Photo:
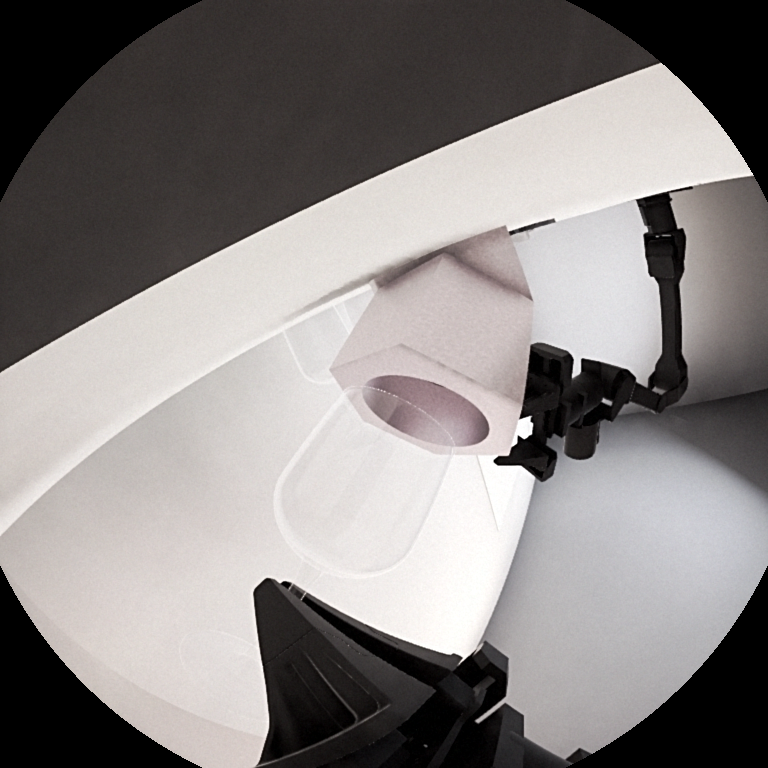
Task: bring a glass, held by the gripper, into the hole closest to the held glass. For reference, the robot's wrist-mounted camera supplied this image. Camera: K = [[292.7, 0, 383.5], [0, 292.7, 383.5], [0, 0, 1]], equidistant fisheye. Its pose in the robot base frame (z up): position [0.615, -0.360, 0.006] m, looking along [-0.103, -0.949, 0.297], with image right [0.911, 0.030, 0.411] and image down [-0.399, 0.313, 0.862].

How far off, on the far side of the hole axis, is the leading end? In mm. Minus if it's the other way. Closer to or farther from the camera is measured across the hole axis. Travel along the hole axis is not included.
-1

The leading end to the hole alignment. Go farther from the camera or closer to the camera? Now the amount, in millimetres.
Farther, 1 mm

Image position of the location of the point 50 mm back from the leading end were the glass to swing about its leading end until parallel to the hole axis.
[349, 536]

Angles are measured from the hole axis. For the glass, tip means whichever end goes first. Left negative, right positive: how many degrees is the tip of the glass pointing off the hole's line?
7°

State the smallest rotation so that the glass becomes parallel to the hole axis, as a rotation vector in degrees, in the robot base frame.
[2, 4, -5]

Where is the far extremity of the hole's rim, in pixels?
[413, 437]

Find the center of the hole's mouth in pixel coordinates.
[423, 416]

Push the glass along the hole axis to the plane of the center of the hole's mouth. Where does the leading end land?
[404, 408]

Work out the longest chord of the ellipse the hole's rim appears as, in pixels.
134 px

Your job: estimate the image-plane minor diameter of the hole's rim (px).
58 px

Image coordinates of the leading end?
[397, 425]

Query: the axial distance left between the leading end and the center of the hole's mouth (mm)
9 mm

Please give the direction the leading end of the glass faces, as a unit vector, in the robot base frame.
[0.70, -0.64, -0.32]

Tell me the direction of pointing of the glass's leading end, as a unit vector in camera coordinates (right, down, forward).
[0.48, -0.76, 0.44]

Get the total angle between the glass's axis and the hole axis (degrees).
7°
